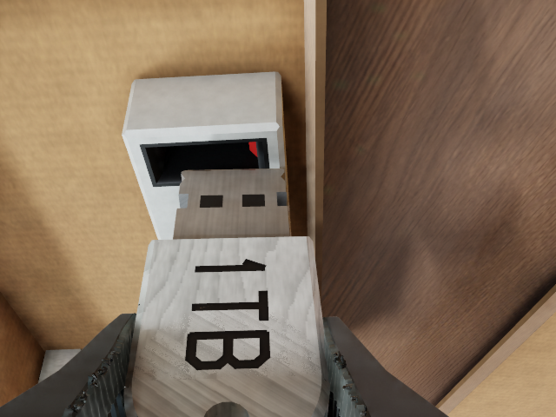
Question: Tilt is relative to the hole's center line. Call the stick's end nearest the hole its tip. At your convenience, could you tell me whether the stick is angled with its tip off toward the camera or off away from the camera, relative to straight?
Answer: Away

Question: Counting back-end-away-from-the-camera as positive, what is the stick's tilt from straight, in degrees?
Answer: -11.5 degrees

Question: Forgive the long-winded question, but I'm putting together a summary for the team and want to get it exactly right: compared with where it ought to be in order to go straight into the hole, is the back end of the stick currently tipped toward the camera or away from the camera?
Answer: Toward

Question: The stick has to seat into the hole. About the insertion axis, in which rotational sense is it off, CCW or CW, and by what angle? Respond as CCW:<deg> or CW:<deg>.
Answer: CW:3.8

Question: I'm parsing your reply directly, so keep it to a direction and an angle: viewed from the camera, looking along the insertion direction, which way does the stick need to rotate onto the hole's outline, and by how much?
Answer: counterclockwise 3.8°

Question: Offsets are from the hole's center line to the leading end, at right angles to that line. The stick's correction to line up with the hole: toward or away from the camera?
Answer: Away

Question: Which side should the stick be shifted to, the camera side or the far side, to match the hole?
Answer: The far side, 2 mm.

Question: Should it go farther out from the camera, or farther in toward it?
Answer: Farther out from the camera, 2 mm.

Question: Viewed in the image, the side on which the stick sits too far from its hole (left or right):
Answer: Right

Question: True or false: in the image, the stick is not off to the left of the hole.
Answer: True
